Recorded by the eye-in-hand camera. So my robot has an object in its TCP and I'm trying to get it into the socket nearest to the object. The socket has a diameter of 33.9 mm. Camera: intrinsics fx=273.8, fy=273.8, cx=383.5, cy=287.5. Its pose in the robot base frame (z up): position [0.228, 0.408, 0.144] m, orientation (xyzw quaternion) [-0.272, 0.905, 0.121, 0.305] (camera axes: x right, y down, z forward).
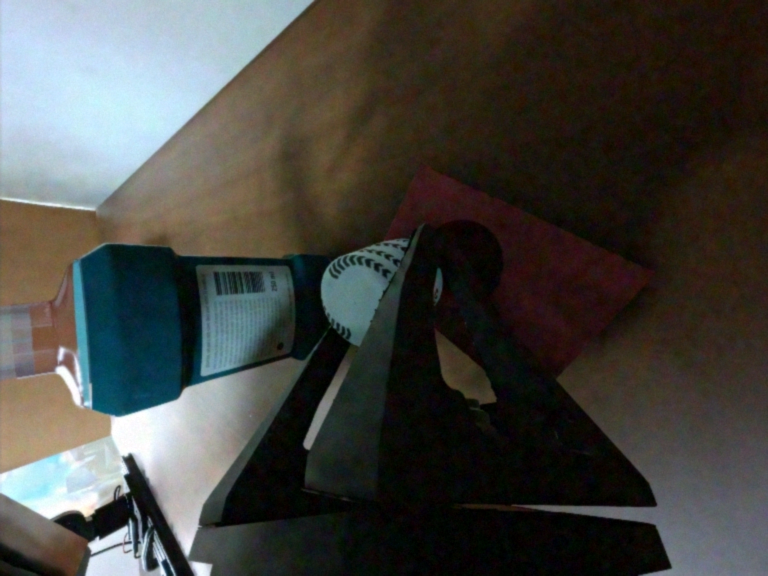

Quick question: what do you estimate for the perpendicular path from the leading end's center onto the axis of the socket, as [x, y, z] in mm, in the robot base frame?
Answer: [-13.1, -14.8, 0.0]

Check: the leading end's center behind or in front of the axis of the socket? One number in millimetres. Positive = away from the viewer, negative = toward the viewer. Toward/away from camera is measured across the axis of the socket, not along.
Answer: 19.0

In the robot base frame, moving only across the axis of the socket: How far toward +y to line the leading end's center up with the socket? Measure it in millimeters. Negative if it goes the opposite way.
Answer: -14.8

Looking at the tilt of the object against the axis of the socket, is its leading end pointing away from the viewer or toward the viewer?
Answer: away

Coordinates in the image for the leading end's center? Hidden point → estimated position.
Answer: (405, 278)

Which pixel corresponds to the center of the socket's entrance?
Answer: (456, 264)

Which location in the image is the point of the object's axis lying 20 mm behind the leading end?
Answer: (378, 291)

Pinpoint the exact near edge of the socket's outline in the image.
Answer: (503, 262)

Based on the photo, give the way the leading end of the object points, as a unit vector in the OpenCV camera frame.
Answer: [0.54, -0.27, 0.80]

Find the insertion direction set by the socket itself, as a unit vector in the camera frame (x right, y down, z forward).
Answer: [0.62, -0.05, 0.78]

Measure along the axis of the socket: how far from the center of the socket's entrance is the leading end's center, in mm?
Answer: 7.0 mm

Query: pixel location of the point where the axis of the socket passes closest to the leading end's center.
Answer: (449, 263)

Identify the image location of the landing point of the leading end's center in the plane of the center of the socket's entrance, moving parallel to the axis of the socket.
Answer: (414, 277)
